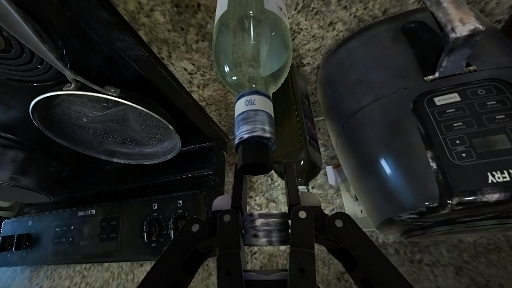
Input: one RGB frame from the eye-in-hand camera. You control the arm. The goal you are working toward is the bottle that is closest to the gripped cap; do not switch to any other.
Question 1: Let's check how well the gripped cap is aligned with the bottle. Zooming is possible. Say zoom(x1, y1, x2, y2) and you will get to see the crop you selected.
zoom(180, 120, 320, 260)
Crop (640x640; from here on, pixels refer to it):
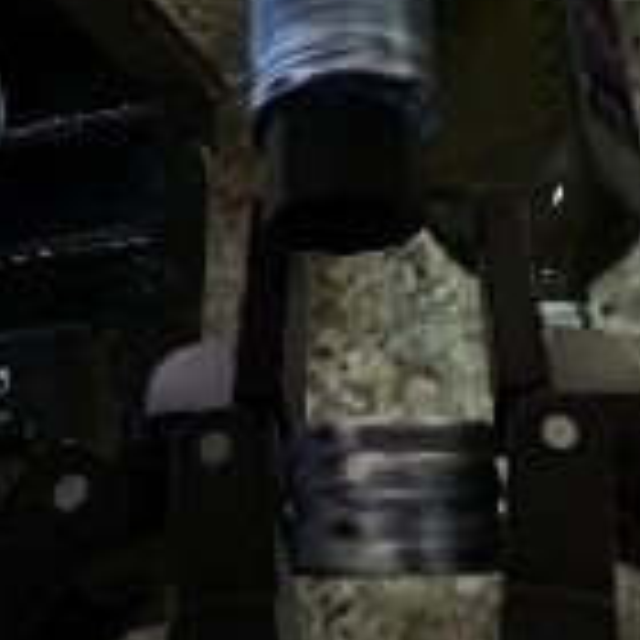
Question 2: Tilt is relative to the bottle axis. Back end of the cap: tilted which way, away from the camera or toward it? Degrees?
Away from the camera, 4°
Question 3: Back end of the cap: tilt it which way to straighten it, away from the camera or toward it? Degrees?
Toward the camera, 4°
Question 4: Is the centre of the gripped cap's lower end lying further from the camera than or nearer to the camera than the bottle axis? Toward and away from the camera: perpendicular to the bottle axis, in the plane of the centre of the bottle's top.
further
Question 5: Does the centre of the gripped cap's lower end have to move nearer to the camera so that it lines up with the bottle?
yes
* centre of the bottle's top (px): (346, 224)
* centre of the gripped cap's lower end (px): (392, 431)
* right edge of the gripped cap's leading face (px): (497, 429)
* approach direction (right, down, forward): [-0.03, -0.86, 0.51]
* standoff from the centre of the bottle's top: 27 mm
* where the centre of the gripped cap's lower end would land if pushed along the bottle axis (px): (383, 250)
